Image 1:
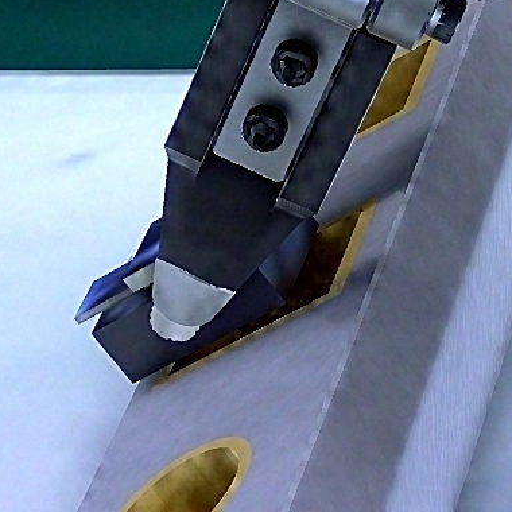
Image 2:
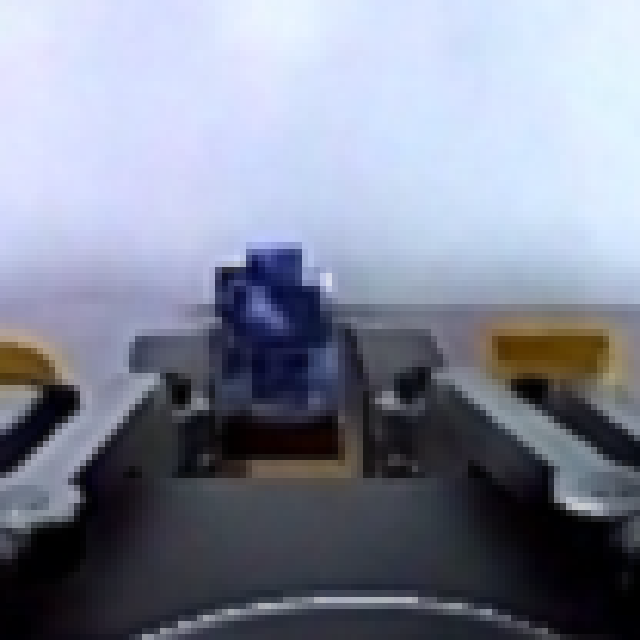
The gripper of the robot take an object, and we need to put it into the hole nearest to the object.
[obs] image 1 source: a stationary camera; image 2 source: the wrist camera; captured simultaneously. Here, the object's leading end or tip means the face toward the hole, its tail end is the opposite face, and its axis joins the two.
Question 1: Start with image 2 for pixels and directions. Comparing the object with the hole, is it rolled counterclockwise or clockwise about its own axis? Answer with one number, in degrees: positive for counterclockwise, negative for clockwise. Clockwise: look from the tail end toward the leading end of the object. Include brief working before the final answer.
Across its leading end, its midline runs from (215, 363) to (332, 364)
Matched to the hole, that would run from (215, 363) to (332, 365)
So it's rolled about 1° counterclockwise
Final answer: +1

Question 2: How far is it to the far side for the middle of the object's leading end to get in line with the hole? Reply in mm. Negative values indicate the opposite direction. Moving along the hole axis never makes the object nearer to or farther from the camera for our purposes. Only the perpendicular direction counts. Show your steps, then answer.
Image 2: leading end at (274, 364), hole at (282, 394)
Image 1: leading end at (226, 304), hole at (265, 292)
Let g be the gap along the axis, d the offset away from image 2's camera, and s the offset to the right in image 2
s ≈ -1.7 mm
In image 2 it looks 4.8 mm out along the axis: 0.64 g + 0.77 d = 4.8
In image 1 it looks 2.1 mm out along the axis: 0.95 g + 0.19 d + 0.26 s = 2.1
Solving: g = 1.7 mm, d = 4.8 mm
Final answer: -4.8

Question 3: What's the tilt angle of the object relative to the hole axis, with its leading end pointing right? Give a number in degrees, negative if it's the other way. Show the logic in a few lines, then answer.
Leading end at (274, 364)
10 mm back along its center line: (277, 322)
If it were straight, that would be at (276, 322)
The difference has a component of 0.6 px right
At about 6.34 px/mm, that's 0.6 / 6.34 = 0.1 mm
Its tail end leans asin(0.1 / 10) = 1° that way, so its leading end points left
Final answer: -1

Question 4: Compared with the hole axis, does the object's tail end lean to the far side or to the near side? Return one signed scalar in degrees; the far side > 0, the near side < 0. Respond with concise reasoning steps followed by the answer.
If it were straight, the object would be seen about 41° from end-on
It's seen about 41° from end-on
Its tail end leans 41 - 41 = 0°
Final answer: 0
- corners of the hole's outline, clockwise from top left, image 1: (207, 291), (362, 209), (328, 293), (168, 375)
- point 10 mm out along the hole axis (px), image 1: (219, 235)
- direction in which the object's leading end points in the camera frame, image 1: [0.60, 0.75, 0.26]
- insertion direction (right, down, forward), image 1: [0.61, 0.75, 0.27]
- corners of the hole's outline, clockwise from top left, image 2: (221, 331), (340, 332), (348, 462), (220, 461)
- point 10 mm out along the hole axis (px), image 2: (285, 353)
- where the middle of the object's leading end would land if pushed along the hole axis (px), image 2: (273, 370)
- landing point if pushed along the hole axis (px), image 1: (234, 313)

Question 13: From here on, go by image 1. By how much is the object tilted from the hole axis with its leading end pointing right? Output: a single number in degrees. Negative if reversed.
0

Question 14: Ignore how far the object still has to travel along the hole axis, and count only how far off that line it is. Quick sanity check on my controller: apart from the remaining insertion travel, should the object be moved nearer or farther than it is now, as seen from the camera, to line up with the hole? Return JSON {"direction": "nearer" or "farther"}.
{"direction": "nearer"}

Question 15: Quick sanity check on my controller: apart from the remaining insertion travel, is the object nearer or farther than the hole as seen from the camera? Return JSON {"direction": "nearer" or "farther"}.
{"direction": "farther"}
